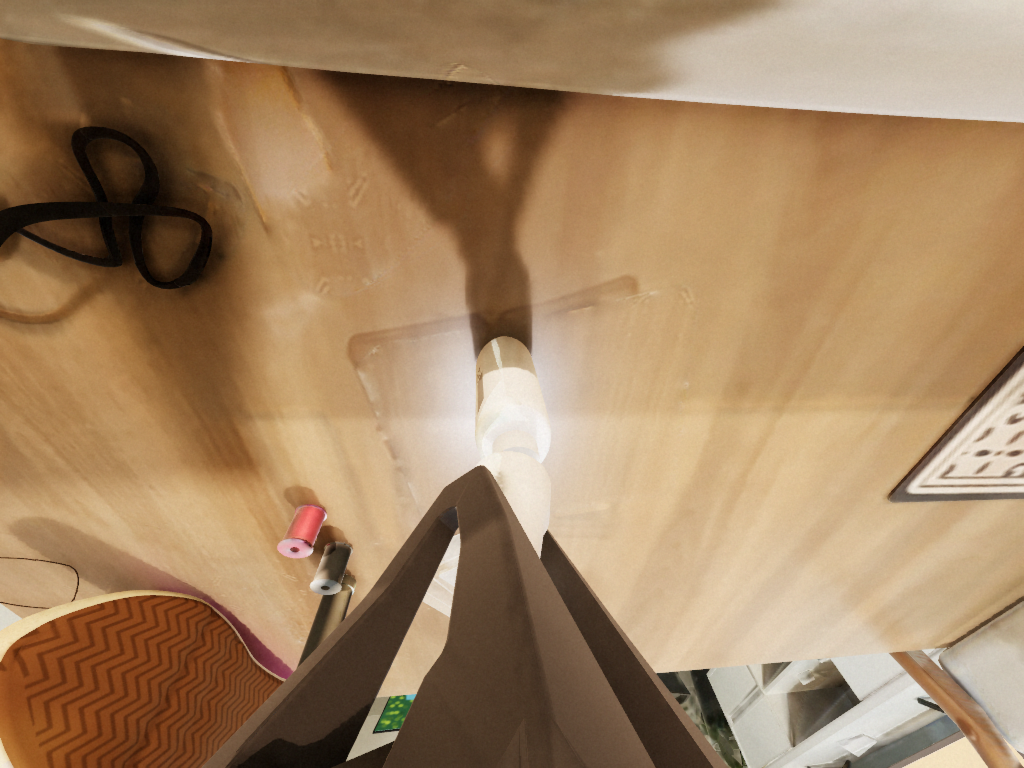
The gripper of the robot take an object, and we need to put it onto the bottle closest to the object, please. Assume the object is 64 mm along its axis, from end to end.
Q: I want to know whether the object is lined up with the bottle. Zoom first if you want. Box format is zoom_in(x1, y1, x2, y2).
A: zoom_in(450, 400, 570, 520)
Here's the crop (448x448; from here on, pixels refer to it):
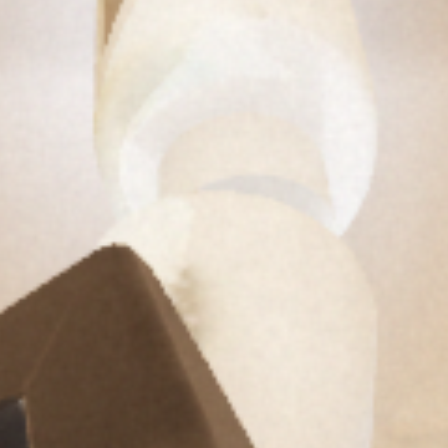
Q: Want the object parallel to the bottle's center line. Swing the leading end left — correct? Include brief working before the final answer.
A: Leading end at (228, 304)
10 mm back along its center line: (215, 401)
If it were straight, that would be at (239, 407)
The difference has a component of 22.9 px left
At about 13.42 px/mm, that's 22.9 / 13.42 = 1.7 mm
Its rear end leans asin(1.7 / 10) = 10° that way, so its leading end points right
Final answer: yes
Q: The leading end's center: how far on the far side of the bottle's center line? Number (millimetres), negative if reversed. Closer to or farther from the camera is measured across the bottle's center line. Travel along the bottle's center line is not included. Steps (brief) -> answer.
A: Leading end at (228, 304), bottle at (249, 241)
Gap along the axis ≈ 8.7 mm
Pushed straight on, it lands at (220, 227)
Its miss has a component of 17.4 px closer to the camera
Scale that way ≈ 8.29 px/mm
Offset = 17.4 / 8.29 = 2.1 mm
Final answer: -2.1
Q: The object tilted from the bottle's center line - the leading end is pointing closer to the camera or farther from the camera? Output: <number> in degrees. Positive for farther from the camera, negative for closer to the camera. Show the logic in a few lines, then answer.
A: Leading end at (228, 304)
10 mm back along its center line: (215, 401)
If it were straight, that would be at (239, 407)
The difference has a component of 6.9 px closer to the camera
At about 8.74 px/mm, that's 6.9 / 8.74 = 0.8 mm
Its rear end leans asin(0.8 / 10) = 5° that way, so its leading end points farther from the camera
Final answer: 5
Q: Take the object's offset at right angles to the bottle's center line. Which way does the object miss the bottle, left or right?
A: left
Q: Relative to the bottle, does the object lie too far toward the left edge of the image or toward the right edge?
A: It lies too far toward the left edge.
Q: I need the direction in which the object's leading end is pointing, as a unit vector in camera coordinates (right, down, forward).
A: [0.10, -0.48, 0.87]
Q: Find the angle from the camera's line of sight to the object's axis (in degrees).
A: 45 deg
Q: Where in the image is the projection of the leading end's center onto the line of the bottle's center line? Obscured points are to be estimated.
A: (258, 318)
